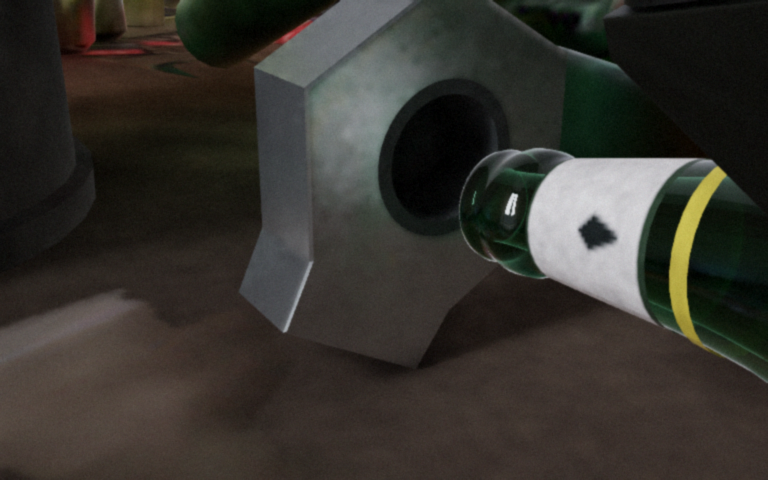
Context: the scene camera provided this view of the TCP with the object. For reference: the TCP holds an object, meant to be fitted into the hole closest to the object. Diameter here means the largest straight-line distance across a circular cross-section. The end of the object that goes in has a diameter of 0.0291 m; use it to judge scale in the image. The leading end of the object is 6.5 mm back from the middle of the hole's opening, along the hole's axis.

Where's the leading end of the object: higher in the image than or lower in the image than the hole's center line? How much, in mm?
4.8 mm lower

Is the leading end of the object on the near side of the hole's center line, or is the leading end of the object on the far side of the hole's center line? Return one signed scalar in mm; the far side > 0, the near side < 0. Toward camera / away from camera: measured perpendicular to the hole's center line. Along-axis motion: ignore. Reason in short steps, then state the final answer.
Leading end at x=497, y=204, hole at x=446, y=159
Gap along the axis ≈ 6.5 mm
Pushed straight in, it lands at x=480, y=196
Its miss has a component of 46.2 px to the far side
Scale that way ≈ 3.13 px/mm
Offset = 46.2 / 3.13 = 14.8 mm
=> 14.8

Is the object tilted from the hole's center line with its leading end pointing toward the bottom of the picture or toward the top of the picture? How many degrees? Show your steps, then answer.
Leading end at x=497, y=204
50 mm back along its center line: x=674, y=242
If it were straight, that would be at x=661, y=280
The difference has a component of 40.3 px toward the top of the picture
At about 5.19 px/mm, that's 40.3 / 5.19 = 7.8 mm
Its rear end leans asin(7.8 / 50) = 9° that way, so its leading end points toward the bottom of the picture
=> 9° down

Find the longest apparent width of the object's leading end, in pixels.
109

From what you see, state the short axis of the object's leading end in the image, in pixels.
78

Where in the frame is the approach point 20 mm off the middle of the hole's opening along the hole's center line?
x=501, y=182

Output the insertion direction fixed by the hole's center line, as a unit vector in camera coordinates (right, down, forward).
[-0.54, -0.33, 0.78]

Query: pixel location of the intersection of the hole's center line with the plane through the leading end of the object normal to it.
x=463, y=166
